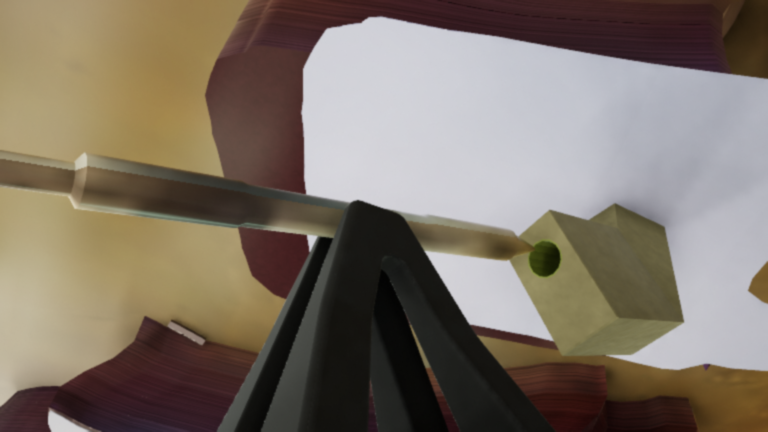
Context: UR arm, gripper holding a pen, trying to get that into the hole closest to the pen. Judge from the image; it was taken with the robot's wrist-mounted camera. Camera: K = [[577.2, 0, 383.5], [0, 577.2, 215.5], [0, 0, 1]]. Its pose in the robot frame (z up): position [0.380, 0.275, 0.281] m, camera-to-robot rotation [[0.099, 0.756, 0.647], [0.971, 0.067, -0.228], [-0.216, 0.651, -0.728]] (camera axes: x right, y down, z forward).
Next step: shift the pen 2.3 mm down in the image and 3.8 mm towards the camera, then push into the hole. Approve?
No. Tilt the pen's tail end 3 degrees towards the camera, pivoting on its leading end. Then make that move, and slide it straight in.
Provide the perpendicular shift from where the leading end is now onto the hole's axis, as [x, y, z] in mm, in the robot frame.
[0.3, 2.8, 3.4]
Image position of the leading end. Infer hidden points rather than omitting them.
[533, 249]
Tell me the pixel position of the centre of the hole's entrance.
[544, 258]
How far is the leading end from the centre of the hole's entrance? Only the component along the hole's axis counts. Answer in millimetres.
0.8 mm
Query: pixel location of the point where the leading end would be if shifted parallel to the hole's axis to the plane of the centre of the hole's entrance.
[535, 249]
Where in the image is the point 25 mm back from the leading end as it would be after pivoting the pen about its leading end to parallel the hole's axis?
[481, 239]
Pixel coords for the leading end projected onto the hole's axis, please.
[542, 258]
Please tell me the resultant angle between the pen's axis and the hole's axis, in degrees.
4
